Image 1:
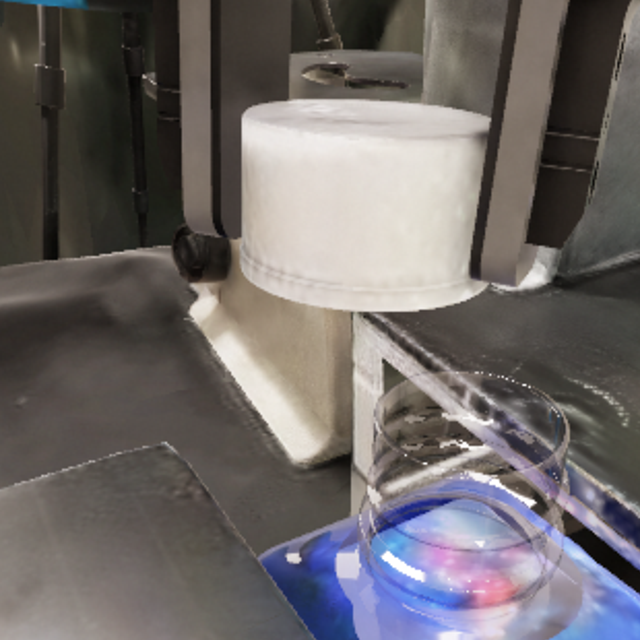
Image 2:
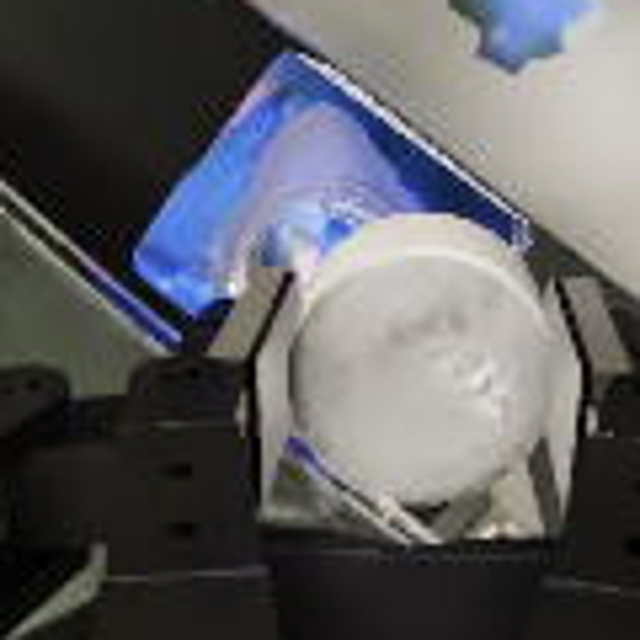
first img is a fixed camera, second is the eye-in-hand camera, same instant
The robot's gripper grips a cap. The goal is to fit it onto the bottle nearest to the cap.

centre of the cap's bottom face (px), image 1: (367, 266)
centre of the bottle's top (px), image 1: (470, 415)
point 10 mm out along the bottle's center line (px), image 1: (476, 365)
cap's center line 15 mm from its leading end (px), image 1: (370, 173)
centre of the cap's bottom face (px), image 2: (422, 334)
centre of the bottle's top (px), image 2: (316, 292)
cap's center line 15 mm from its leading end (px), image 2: (422, 365)
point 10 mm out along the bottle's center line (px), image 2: (309, 303)
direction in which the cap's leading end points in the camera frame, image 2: [0.02, -0.20, 0.98]
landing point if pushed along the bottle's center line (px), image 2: (423, 305)
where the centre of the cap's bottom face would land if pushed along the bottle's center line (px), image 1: (364, 387)
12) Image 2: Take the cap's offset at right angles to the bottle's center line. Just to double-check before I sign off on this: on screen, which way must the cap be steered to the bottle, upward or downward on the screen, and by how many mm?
Upward, 2 mm
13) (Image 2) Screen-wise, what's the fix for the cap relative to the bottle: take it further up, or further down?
Take it further up on the screen.
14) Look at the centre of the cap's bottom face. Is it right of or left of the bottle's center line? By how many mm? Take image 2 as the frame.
20 mm right
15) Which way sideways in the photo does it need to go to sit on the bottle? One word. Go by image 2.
left
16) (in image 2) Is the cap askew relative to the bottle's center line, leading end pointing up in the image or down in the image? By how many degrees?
5 degrees up
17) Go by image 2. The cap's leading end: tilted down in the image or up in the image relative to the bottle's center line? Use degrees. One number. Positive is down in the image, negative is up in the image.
-5
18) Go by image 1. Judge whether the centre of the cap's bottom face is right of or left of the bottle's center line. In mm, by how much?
19 mm left
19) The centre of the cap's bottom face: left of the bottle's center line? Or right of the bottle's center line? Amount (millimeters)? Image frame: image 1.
19 mm left
